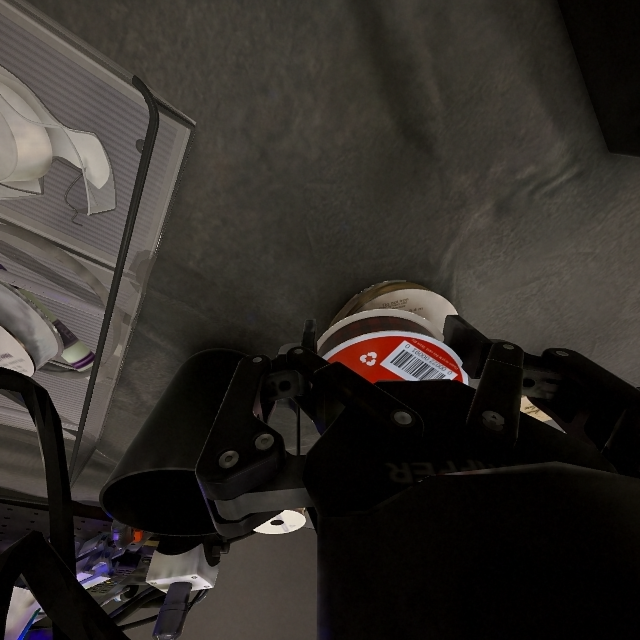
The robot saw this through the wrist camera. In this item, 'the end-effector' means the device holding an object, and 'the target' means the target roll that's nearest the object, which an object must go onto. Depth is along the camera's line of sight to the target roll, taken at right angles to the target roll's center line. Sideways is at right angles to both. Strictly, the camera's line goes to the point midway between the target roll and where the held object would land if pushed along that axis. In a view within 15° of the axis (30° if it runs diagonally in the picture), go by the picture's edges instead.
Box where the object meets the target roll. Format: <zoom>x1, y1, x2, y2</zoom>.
<zoom>280, 230, 490, 440</zoom>
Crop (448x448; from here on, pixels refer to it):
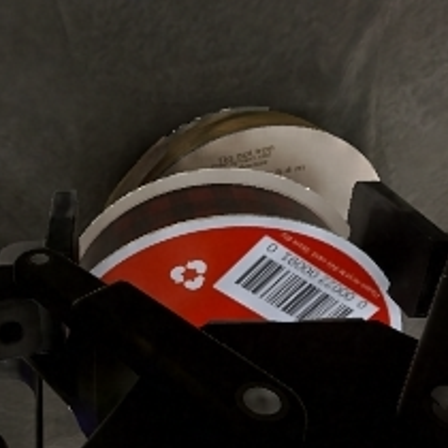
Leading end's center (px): [207, 302]
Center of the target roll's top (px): [213, 257]
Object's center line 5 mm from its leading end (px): [210, 312]
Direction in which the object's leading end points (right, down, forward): [0.02, -0.47, 0.88]
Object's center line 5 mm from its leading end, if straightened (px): [211, 313]
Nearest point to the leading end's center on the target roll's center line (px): [233, 302]
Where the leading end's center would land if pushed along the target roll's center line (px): [189, 257]
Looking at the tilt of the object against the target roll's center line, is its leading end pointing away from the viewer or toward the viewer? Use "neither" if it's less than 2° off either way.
Away
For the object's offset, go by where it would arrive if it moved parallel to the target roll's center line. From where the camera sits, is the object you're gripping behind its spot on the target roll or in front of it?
In front
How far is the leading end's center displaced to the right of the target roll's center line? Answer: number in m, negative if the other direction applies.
-0.008
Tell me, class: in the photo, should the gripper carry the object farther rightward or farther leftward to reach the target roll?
It should carry it farther rightward.
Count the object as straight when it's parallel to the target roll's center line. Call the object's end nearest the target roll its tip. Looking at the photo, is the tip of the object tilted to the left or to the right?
To the right.
